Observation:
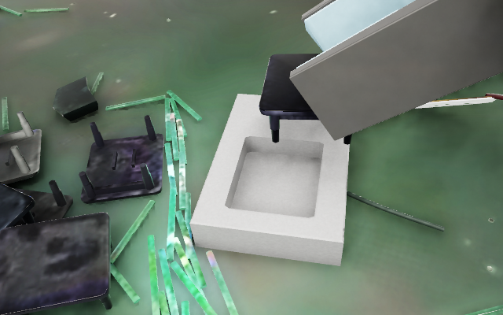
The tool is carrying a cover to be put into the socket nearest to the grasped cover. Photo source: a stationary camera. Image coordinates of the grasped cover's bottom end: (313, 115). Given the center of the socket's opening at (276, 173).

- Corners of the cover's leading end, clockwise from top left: (281, 89), (349, 90), (351, 145), (271, 143)
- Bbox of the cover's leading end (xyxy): [271, 89, 351, 145]
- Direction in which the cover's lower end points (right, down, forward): [0.09, 0.75, 0.65]
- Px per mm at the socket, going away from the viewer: 1.6
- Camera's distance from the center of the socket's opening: 19.6 cm
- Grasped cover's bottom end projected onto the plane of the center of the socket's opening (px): (311, 153)
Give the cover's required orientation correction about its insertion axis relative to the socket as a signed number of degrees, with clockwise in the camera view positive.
3°
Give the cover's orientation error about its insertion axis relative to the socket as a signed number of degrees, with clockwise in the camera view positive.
-3°
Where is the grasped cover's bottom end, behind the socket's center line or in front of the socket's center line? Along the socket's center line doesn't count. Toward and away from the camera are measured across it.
Behind
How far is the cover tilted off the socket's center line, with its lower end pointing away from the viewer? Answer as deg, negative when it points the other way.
-3
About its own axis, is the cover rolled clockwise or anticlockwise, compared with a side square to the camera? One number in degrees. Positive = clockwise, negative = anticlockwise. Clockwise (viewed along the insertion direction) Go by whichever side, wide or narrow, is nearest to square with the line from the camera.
+2
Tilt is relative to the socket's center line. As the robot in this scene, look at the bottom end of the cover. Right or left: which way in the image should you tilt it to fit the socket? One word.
left
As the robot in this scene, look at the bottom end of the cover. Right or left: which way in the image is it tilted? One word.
right
